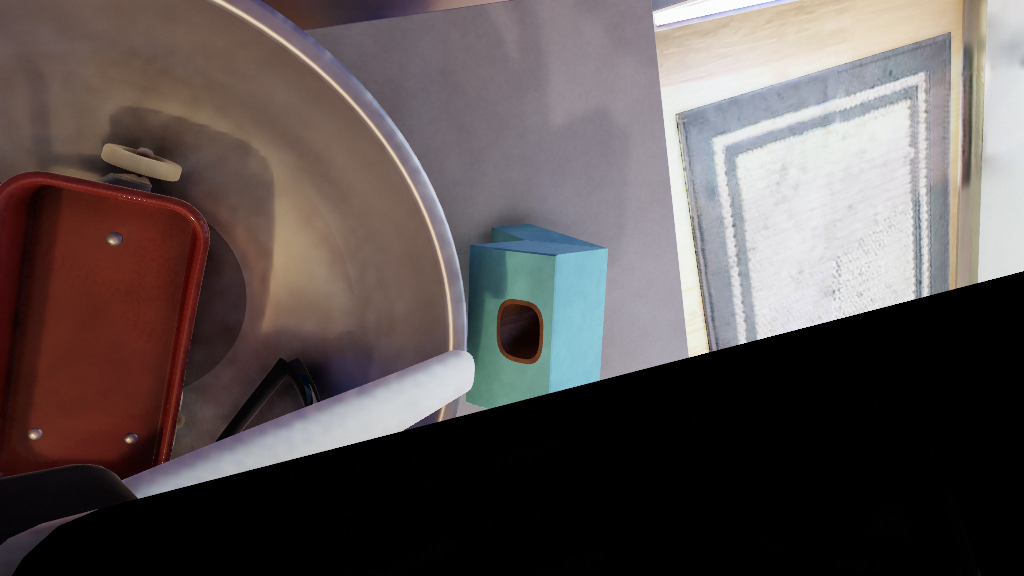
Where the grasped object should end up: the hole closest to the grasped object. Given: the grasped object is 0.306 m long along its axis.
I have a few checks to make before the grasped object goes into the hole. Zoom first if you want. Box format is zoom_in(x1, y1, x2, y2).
zoom_in(330, 190, 580, 440)
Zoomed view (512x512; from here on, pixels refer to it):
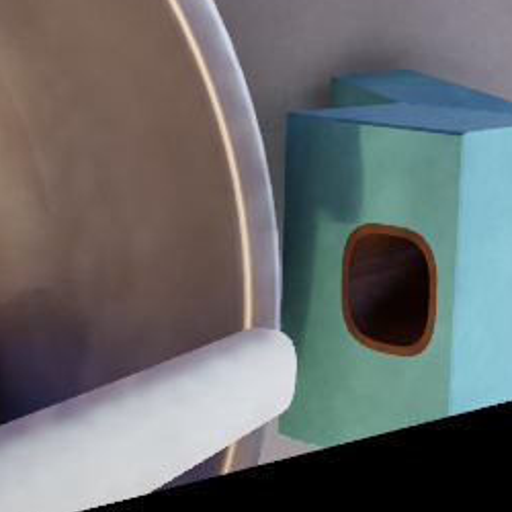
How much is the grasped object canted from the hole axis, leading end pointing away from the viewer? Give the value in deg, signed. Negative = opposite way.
+17
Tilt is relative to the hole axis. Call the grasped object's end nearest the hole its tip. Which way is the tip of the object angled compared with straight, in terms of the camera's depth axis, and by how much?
Away from the camera, 17°
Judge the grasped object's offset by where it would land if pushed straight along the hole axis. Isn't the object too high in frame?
No
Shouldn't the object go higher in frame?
Yes
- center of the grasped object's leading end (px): [267, 369]
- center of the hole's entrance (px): [388, 289]
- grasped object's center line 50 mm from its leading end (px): [41, 473]
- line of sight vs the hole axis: 37°
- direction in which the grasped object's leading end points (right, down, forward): [0.33, -0.06, 0.94]
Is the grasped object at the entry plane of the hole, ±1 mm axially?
no
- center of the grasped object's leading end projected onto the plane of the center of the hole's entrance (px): [402, 324]
